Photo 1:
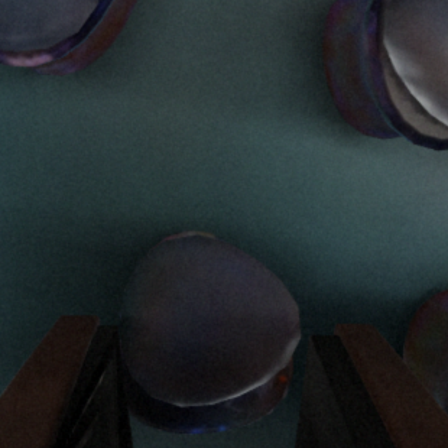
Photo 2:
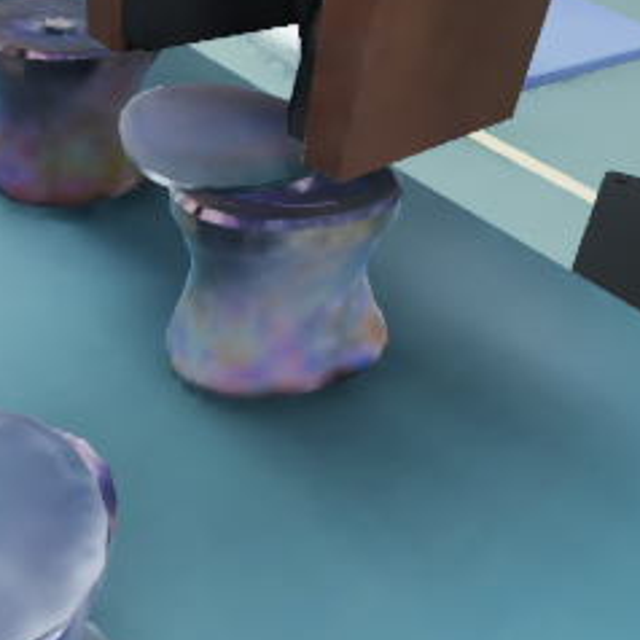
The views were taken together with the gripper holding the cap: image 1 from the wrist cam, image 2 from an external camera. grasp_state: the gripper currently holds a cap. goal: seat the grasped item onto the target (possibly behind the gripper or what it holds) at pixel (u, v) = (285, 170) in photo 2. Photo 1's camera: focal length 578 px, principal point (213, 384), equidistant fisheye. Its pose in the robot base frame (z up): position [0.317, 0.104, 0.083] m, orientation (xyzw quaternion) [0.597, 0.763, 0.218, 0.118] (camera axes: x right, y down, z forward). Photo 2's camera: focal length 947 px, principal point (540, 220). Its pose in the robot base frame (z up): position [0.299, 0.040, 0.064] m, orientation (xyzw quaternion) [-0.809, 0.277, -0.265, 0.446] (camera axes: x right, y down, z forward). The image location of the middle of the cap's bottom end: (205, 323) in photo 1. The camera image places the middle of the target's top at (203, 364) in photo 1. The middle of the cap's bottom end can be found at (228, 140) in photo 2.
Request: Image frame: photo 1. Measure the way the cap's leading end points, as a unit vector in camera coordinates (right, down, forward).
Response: [-0.03, -0.46, 0.89]
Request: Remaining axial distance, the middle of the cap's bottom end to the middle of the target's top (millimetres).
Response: 5.6 mm
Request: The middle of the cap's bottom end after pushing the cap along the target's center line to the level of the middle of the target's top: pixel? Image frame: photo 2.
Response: (226, 193)
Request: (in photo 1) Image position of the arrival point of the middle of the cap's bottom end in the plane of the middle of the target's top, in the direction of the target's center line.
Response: (202, 306)
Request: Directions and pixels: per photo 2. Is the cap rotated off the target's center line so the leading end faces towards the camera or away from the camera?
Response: Away
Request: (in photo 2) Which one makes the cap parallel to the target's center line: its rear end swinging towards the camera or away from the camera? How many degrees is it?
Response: 2.9 deg away
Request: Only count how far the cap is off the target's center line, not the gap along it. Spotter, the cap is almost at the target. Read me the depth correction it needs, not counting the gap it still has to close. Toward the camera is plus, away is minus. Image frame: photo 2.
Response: -5.6 mm
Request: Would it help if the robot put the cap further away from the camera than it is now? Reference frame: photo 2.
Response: Yes
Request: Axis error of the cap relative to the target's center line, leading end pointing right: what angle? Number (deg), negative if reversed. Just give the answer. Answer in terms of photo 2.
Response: -1.3
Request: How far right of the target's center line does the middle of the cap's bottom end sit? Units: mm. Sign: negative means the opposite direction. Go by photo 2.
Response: -5.5
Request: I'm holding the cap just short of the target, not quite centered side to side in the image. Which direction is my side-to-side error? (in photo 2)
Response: Leftward.
